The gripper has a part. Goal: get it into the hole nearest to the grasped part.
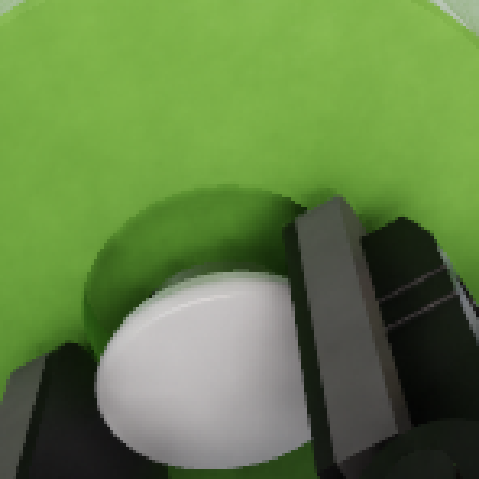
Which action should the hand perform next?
Tilt the part's rear end 9 degrees towards the camera, pivoting on its leading end. Then slide it straight in.

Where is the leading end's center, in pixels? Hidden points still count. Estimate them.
(220, 322)

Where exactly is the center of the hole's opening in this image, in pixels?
(218, 303)

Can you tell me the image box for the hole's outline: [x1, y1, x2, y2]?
[83, 186, 350, 410]

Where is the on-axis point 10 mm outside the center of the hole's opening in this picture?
(228, 360)

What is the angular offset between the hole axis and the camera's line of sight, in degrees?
37

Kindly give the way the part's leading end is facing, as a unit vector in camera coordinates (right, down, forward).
[-0.13, -0.51, 0.85]

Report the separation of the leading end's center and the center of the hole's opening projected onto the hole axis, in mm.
3.7

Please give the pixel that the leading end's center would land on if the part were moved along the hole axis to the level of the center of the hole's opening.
(216, 303)

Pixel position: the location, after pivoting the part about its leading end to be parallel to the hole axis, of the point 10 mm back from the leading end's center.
(231, 383)
